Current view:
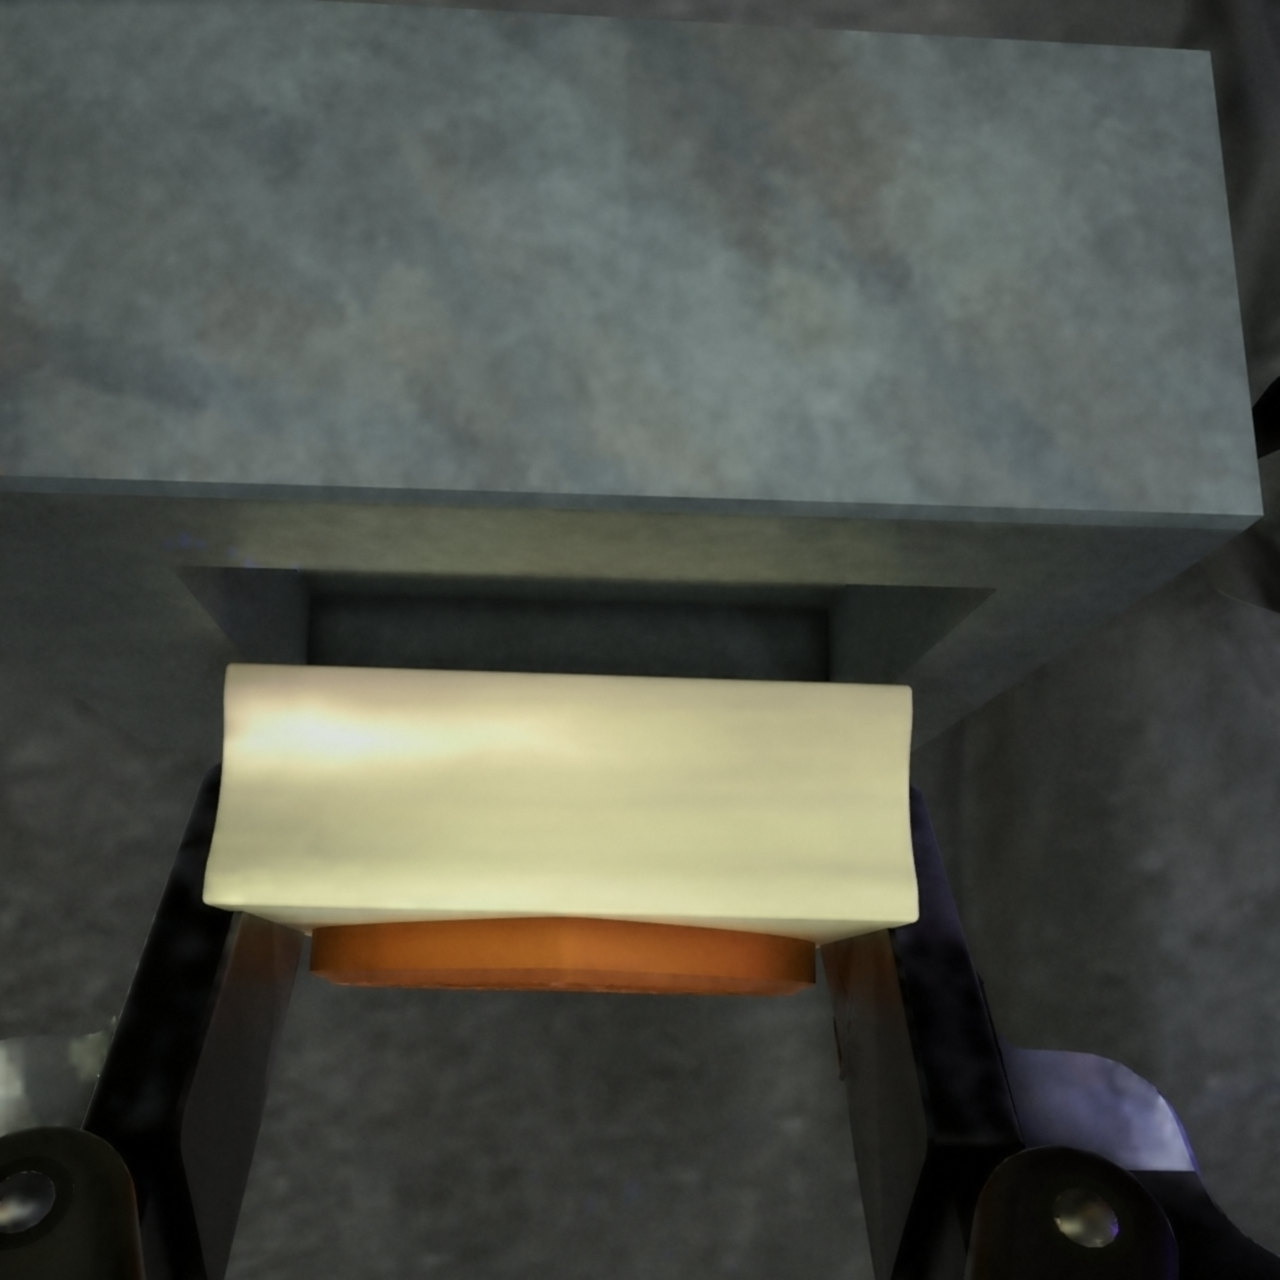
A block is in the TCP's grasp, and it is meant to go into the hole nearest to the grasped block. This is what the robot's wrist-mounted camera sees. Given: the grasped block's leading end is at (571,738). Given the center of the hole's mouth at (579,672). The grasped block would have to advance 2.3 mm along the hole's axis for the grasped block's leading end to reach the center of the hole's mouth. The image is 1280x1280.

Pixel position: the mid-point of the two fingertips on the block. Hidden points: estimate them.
(566,834)
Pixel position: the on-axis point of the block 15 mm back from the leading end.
(565,903)
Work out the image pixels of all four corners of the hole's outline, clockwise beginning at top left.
(168,565), (998,588), (831,737), (302,727)
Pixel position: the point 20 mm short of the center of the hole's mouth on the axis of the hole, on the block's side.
(574,924)
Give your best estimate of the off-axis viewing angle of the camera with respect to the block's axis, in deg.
79
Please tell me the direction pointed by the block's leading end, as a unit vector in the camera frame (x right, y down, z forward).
[0.02, -0.96, 0.26]
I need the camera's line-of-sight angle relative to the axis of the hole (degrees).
77
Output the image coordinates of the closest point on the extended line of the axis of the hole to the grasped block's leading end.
(578,699)
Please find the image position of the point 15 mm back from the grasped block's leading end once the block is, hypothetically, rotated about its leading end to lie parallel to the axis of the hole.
(568,903)
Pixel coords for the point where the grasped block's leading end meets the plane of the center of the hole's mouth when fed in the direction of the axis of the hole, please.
(571,714)
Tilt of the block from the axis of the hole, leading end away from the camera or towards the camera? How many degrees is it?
0°
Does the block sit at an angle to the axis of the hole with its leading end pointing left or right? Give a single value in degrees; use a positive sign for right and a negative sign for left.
1
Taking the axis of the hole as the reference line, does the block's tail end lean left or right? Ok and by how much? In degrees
1° left
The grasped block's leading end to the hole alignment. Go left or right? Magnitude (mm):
0.5 mm right
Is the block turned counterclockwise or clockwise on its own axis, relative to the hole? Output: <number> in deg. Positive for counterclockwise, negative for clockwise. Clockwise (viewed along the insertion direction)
1
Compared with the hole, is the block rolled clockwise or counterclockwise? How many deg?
1° counterclockwise
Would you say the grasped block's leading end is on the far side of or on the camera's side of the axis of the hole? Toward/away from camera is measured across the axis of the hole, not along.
Far side
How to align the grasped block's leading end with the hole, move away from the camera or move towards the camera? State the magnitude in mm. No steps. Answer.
16.7 mm towards
